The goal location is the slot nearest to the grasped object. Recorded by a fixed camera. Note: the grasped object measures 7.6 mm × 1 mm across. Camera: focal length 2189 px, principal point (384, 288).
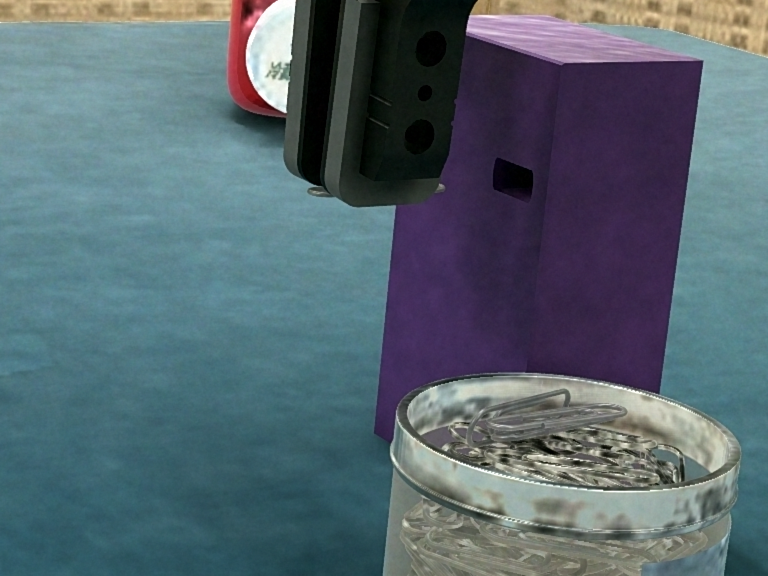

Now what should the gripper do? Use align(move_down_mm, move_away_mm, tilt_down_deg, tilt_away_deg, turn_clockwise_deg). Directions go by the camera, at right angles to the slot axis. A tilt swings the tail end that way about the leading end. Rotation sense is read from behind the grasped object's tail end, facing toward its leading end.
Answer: align(-0.5, -0.7, 0, 0, 3)

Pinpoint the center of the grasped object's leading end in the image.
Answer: (441, 186)

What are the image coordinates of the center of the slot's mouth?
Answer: (512, 180)

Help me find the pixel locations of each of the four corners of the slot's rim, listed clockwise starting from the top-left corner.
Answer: (494, 156), (534, 171), (530, 204), (491, 188)

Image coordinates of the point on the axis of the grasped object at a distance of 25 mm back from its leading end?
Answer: (329, 192)

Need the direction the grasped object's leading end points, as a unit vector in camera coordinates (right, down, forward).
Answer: [0.84, -0.07, 0.54]

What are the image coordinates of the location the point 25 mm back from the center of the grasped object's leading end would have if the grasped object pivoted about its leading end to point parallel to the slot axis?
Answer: (329, 192)

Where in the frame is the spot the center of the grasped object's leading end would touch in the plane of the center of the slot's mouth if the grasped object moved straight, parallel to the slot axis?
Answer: (510, 182)
